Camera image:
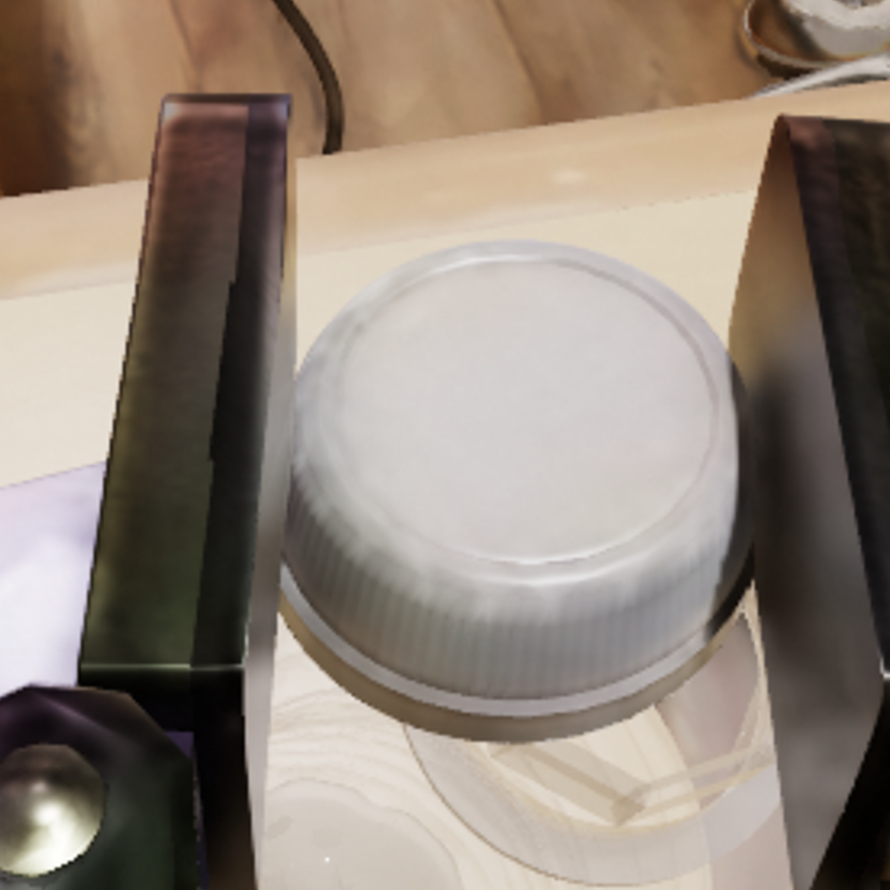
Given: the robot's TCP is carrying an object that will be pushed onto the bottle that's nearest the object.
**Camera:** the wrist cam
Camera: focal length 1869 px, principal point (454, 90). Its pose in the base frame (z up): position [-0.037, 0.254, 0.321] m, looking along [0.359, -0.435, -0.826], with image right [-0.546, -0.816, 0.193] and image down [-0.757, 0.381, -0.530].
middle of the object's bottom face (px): (509, 516)
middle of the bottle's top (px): (645, 612)
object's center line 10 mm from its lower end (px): (521, 415)
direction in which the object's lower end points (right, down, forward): [-0.05, 0.72, 0.69]
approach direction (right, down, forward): [-0.19, 0.53, 0.83]
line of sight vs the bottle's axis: 24°
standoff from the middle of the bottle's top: 15 mm
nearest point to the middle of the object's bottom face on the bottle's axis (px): (715, 536)
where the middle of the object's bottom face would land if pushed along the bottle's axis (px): (459, 595)
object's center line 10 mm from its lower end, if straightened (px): (548, 454)
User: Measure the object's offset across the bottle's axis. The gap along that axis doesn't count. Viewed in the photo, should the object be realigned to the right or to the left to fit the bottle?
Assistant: Right
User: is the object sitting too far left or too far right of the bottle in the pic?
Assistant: too far left
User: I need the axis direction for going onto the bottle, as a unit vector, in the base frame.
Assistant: [0.00, 0.00, -1.00]
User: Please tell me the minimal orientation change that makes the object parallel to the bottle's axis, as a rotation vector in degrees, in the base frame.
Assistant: [-1, -16, 0]
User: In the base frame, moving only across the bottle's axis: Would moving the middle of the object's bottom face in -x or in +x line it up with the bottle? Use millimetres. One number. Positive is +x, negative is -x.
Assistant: -7
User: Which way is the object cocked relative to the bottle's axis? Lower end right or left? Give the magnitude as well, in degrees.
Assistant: right, 8°
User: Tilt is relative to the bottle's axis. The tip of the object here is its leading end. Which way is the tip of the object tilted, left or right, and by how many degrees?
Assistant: Right, 8 degrees
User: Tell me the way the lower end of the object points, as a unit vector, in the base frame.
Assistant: [-0.28, 0.01, -0.96]
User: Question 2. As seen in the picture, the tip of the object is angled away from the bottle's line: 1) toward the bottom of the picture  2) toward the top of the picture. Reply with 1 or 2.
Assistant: 1
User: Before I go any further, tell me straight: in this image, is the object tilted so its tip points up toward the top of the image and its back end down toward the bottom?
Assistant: No
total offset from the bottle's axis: 13 mm
